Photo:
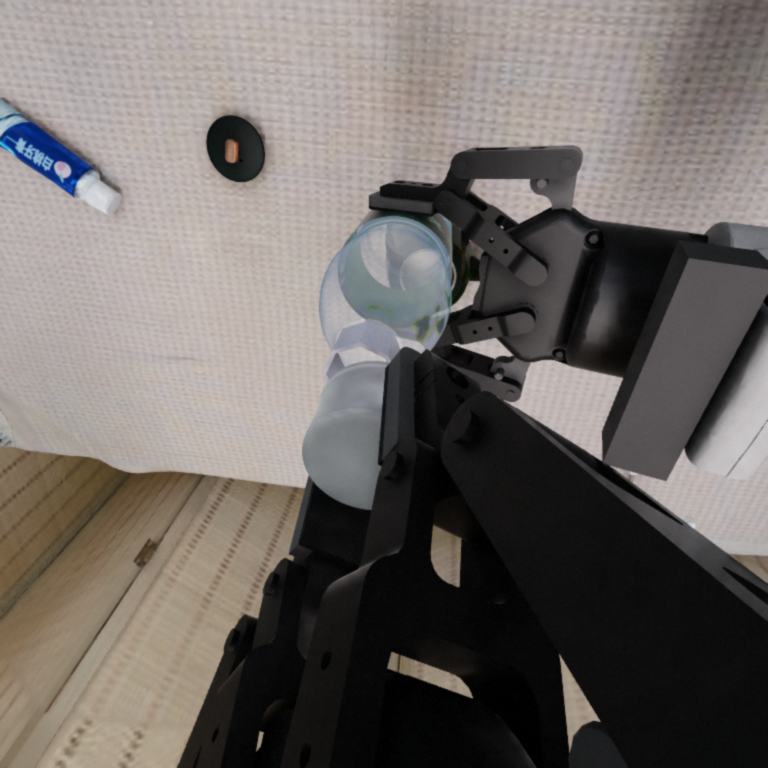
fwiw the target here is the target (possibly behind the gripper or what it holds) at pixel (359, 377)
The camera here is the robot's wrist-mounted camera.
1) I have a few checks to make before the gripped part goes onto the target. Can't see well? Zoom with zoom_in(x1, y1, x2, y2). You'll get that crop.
zoom_in(200, 270, 510, 580)
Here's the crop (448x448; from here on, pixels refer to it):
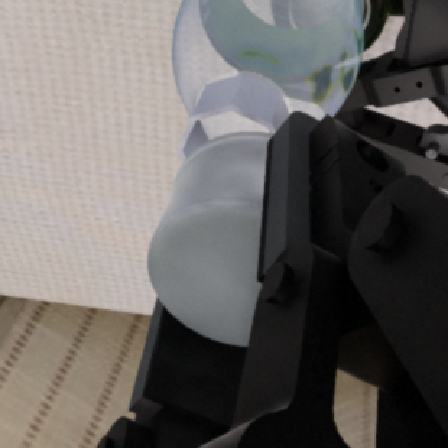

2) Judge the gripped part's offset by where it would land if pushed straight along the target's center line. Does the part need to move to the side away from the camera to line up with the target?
Yes

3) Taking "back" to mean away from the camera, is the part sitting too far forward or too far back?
too far forward
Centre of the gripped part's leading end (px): x=259, y=207
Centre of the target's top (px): x=231, y=155
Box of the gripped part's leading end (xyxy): [174, 130, 347, 274]
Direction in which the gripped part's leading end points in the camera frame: [0.16, -0.53, 0.83]
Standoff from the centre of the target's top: 31.5 mm
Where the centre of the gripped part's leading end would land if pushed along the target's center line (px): x=277, y=127
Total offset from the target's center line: 14.1 mm
